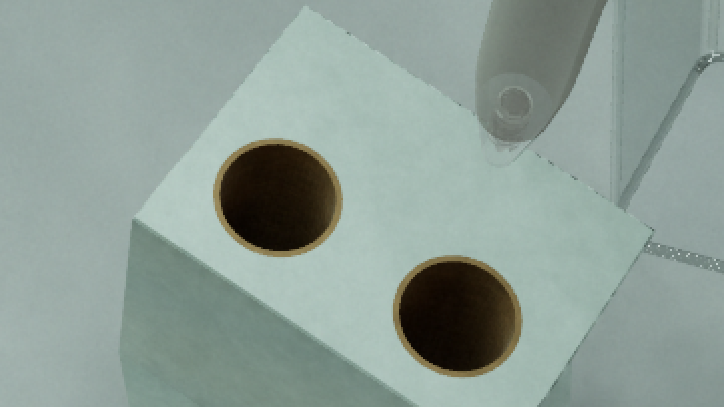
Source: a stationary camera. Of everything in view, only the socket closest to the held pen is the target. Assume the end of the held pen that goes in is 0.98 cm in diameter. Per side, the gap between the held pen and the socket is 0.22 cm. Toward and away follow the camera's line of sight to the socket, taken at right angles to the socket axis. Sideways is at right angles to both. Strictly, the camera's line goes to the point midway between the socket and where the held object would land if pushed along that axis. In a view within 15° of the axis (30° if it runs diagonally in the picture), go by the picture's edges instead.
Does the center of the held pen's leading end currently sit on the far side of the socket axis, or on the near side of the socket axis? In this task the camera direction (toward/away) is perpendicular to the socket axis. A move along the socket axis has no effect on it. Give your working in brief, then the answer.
Leading end at [498, 153], socket at [457, 315]
Gap along the axis ≈ 29.0 mm
Pushed straight in, it lands at [449, 261]
Its miss has a component of 45.4 px to the far side
Scale that way ≈ 7.56 px/mm
Offset = 45.4 / 7.56 = 6.0 mm
Final answer: Far side
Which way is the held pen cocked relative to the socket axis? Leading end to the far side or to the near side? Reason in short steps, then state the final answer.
If it were straight, the held pen would be seen about 29° from end-on
It's seen about 24° from end-on
Its back end leans 29 - 24 = 5° to the near side, so its leading end points to the far side
Final answer: Far side
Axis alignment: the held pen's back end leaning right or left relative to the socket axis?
Left
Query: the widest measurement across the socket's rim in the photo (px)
119 px
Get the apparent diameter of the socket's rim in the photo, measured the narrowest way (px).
108 px
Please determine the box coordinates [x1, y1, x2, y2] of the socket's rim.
[399, 261, 516, 371]
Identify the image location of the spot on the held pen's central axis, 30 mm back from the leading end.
[539, 30]
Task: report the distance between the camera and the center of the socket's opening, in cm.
24.1 cm
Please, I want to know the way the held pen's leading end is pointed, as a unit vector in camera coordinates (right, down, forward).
[-0.06, 0.35, 0.93]
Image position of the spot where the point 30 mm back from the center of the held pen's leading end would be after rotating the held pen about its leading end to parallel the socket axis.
[564, 12]
